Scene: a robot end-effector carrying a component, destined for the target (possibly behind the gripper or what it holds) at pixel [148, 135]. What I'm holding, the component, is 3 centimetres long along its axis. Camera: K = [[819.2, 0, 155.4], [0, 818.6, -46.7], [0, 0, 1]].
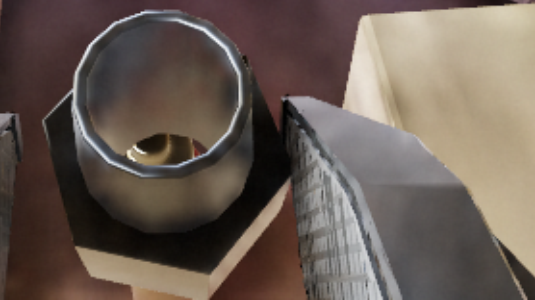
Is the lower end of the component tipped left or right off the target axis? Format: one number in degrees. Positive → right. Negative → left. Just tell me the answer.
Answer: 0

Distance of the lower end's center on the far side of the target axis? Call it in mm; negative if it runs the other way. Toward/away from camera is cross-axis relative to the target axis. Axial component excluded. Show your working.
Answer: Lower end at [168, 189], target at [148, 135]
Gap along the axis ≈ 2.9 mm
Pushed straight on, it lands at [169, 201]
Its miss has a component of 67.5 px to the near side
Scale that way ≈ 7.56 px/mm
Offset = 67.5 / 7.56 = 8.9 mm
Answer: -8.9

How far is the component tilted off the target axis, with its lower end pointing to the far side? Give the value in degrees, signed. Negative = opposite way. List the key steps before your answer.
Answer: Lower end at [168, 189]
30 mm back along its center line: [161, 88]
If it were straight, that would be at [154, 20]
The difference has a component of 62.6 px to the near side
At about 9.57 px/mm, that's 62.6 / 9.57 = 6.5 mm
Its top leans asin(6.5 / 30) = 13° that way, so its lower end points to the far side
Answer: 13

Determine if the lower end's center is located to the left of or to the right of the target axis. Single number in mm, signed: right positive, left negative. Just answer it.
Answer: 1.7
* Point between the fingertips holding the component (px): [163, 89]
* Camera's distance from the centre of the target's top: 10.3 cm
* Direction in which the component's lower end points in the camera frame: [0.03, 0.52, 0.85]
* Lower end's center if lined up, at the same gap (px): [147, 123]
